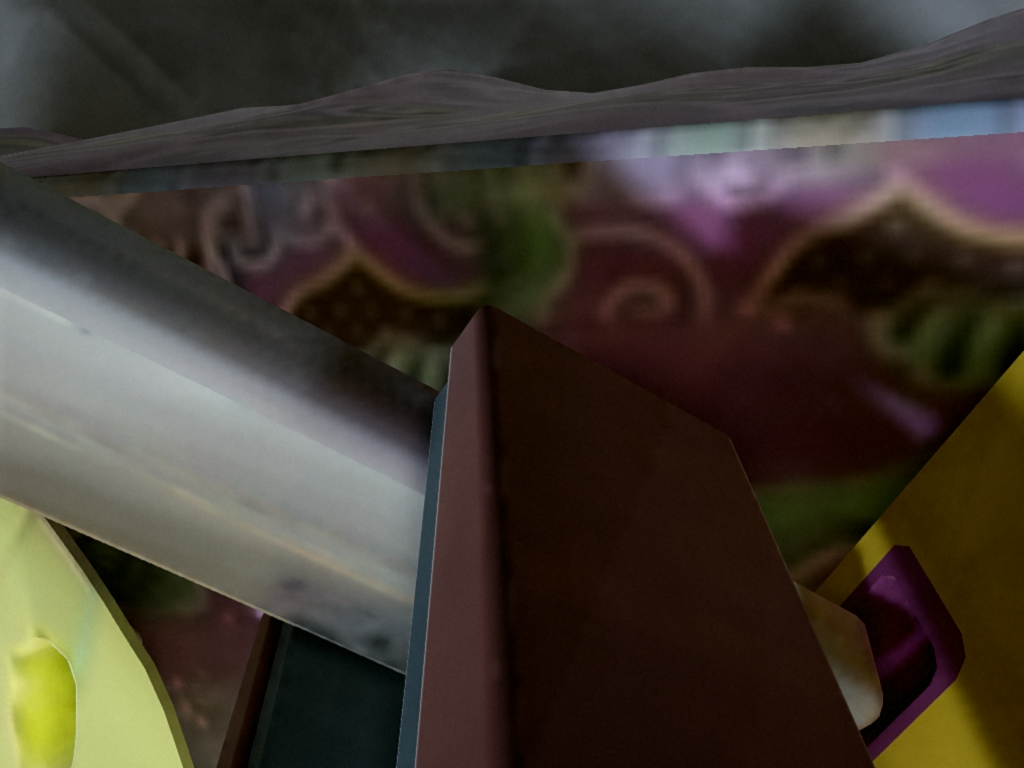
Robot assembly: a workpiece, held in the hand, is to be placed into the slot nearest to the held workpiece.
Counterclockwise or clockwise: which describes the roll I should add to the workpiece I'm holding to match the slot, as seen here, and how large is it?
Counterclockwise, 9°.
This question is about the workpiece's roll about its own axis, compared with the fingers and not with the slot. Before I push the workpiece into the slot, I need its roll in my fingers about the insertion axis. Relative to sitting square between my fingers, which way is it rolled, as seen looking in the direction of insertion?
Clockwise
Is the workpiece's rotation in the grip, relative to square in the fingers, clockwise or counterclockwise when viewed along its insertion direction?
Clockwise
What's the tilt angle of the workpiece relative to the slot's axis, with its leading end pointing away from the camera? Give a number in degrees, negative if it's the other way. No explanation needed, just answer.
2
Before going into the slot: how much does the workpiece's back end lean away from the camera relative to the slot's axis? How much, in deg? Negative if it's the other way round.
-2
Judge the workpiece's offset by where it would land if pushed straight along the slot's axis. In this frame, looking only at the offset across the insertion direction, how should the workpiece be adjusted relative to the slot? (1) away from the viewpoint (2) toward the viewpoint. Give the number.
2
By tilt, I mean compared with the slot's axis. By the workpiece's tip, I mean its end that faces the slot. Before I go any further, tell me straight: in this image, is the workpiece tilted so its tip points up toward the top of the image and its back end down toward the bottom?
No
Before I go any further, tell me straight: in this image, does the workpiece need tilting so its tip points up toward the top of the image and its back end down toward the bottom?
Yes
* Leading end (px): (800, 723)
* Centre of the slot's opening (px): (829, 705)
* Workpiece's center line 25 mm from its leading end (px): (538, 593)
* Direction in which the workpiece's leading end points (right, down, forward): [0.85, 0.47, 0.25]
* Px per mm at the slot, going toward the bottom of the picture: 13.0
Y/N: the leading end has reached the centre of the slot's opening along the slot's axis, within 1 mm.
Yes
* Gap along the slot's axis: 0.8 mm
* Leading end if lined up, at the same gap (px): (821, 702)
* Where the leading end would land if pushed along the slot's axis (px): (809, 726)
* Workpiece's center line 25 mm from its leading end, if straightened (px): (522, 625)
